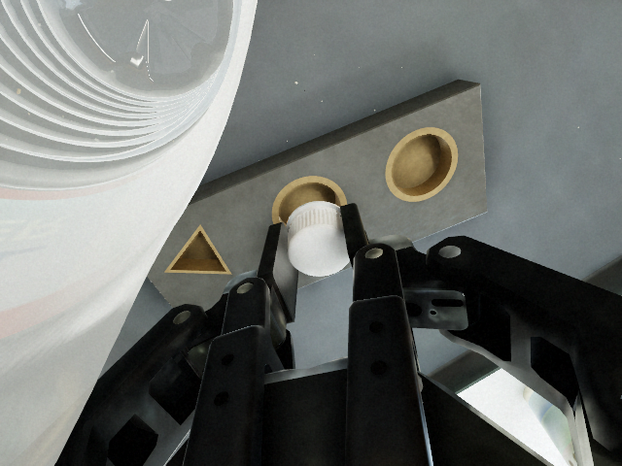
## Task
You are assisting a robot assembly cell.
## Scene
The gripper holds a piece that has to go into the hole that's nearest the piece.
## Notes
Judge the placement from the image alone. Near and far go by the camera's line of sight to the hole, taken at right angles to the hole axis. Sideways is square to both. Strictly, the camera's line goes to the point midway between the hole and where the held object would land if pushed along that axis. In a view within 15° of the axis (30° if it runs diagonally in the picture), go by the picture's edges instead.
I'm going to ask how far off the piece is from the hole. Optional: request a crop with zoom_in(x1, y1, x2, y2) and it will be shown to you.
zoom_in(230, 120, 390, 280)
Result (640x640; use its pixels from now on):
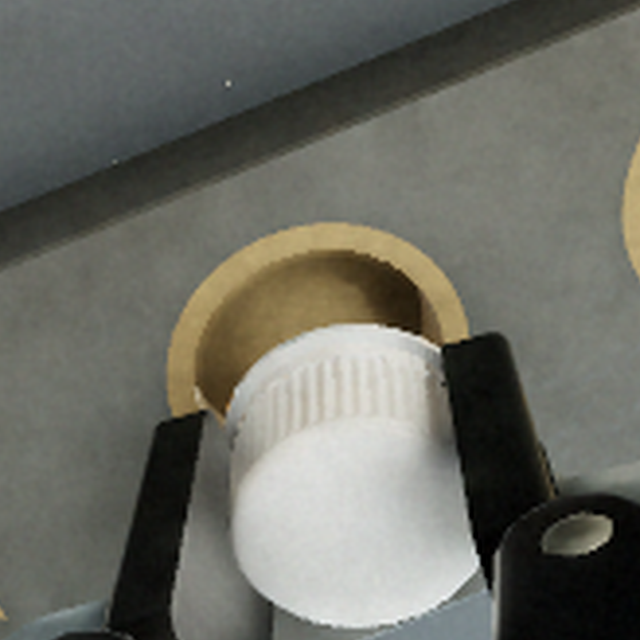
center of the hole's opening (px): x=320, y=369
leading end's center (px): x=353, y=434
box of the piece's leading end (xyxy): [223, 321, 483, 535]
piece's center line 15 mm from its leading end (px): x=360, y=525
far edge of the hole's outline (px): x=363, y=467
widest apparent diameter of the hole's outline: 256 px
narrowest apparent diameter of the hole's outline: 223 px
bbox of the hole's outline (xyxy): [193, 249, 444, 479]
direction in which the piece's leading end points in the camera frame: [-0.03, -0.59, 0.81]
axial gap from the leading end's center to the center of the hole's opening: 18.3 mm
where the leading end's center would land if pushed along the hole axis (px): x=320, y=358

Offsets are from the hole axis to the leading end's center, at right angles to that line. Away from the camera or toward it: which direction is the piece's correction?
Away from the camera.

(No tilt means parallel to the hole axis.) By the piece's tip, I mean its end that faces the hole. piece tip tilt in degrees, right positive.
11

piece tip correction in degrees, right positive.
-11
